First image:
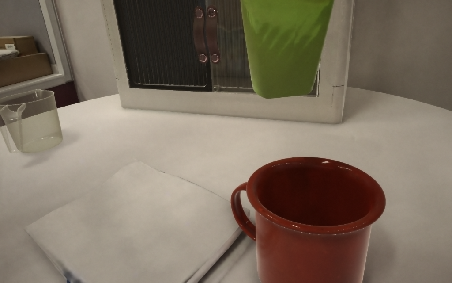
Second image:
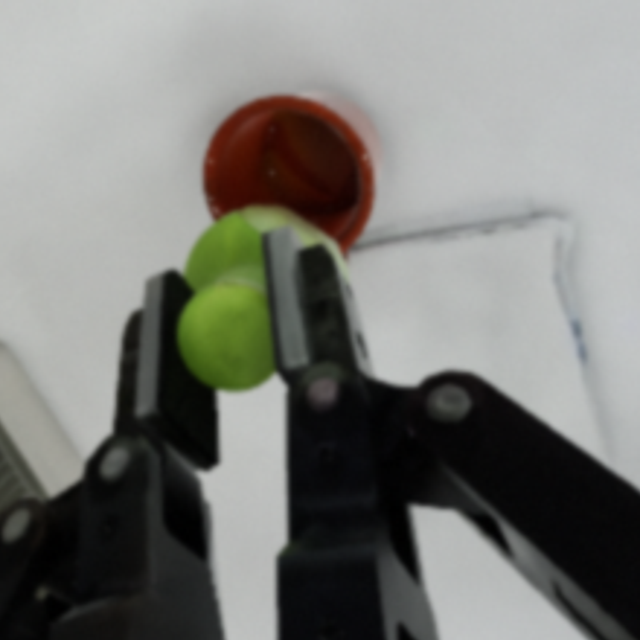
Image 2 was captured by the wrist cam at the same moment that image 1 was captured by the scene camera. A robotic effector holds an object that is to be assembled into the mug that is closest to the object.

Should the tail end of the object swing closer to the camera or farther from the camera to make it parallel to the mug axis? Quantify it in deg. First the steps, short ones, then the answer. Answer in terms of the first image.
If it were straight, the object would be seen about 76° from end-on
It's seen about 60° from end-on
Its tail end leans 76 - 60 = 16° closer to the camera, so its leading end points farther from the camera
Final answer: farther, 16°
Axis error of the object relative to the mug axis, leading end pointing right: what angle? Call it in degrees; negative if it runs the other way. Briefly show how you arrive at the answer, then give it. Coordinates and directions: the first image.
Leading end at (282, 86)
30 mm back along its center line: (285, 33)
If it were straight, that would be at (283, 29)
The difference has a component of 3.0 px right
At about 2.0 px/mm, that's 3.0 / 2.0 = 1.5 mm
Its tail end leans asin(1.5 / 30) = 3° that way, so its leading end points left
Final answer: -3
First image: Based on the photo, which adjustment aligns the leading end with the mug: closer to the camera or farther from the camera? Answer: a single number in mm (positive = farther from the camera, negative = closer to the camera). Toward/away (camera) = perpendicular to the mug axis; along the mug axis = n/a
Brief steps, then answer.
The first image: leading end at (282, 86), mug at (312, 185)
The second image: leading end at (293, 247), mug at (283, 186)
Let g be the gap along the axis, d the offset away from the first image's camera, and s the offset to the right in the first image
s ≈ -20.4 mm
In the first image it looks 53.1 mm out along the axis: 0.85 g + 0.53 d + 0.03 s = 53.1
In the second image it looks 12.1 mm out along the axis: 0.38 g + 0.92 d - 0.01 s = 12.1
Solving: g = 74.3 mm, d = -17.7 mm
Final answer: 17.7
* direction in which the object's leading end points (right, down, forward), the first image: [0.07, 0.77, 0.64]
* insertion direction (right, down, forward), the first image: [0.06, 0.91, 0.41]
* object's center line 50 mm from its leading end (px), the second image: (276, 270)
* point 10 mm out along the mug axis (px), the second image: (277, 191)
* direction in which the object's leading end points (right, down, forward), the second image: [0.21, -0.07, 0.98]
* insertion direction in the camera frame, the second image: [0.36, -0.27, 0.89]
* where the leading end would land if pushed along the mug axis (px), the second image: (334, 196)
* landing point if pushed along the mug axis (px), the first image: (280, 198)
